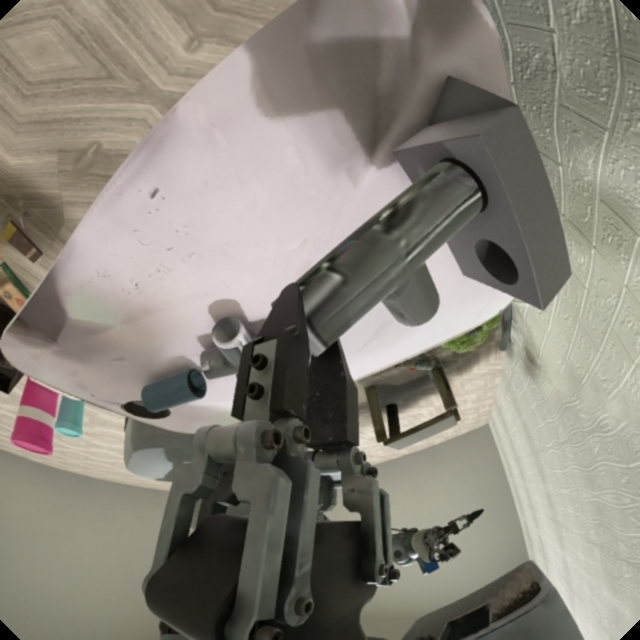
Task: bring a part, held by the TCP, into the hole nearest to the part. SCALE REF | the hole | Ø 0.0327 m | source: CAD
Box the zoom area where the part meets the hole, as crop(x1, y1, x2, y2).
crop(280, 100, 520, 340)
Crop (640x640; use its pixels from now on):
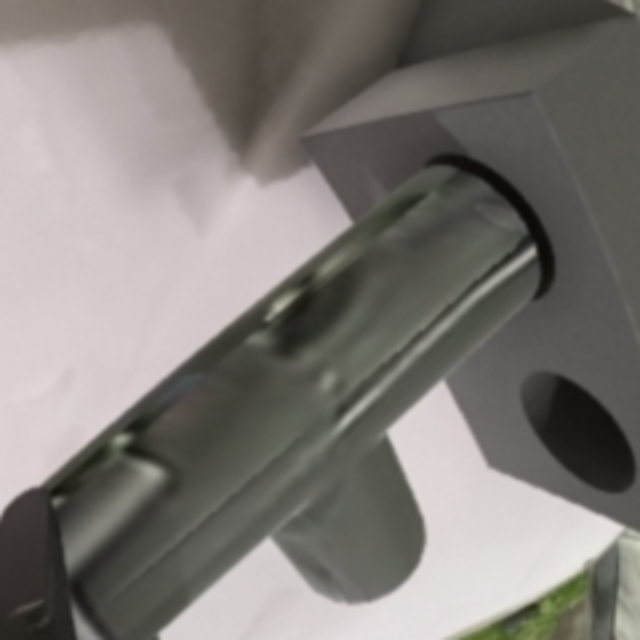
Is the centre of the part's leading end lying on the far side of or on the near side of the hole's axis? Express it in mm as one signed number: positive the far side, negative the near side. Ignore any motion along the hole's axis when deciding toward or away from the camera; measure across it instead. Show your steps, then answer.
Leading end at (475, 235), hole at (484, 229)
Gap along the axis ≈ 0.4 mm
Pushed straight in, it lands at (476, 233)
Its miss has a component of 9.1 px to the far side
Scale that way ≈ 2.78 px/mm
Offset = 9.1 / 2.78 = 3.3 mm
Answer: 3.3
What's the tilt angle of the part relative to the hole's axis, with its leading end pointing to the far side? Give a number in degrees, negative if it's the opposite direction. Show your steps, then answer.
If it were straight, the part would be seen about 57° from end-on
It's seen about 56° from end-on
Its tail end leans 57 - 56 = 1° to the near side, so its leading end points to the far side
Answer: 1
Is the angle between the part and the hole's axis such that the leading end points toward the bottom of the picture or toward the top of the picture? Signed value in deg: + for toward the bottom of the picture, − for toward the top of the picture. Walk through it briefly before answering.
Leading end at (475, 235)
50 mm back along its center line: (289, 393)
If it were straight, that would be at (289, 395)
The difference has a component of 1.4 px toward the top of the picture
At about 5.89 px/mm, that's 1.4 / 5.89 = 0.2 mm
Its tail end leans asin(0.2 / 50) = 0° that way
Answer: 0
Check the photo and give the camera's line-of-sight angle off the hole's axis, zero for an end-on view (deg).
56°
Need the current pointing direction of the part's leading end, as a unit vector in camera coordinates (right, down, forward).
[0.75, -0.66, -0.03]
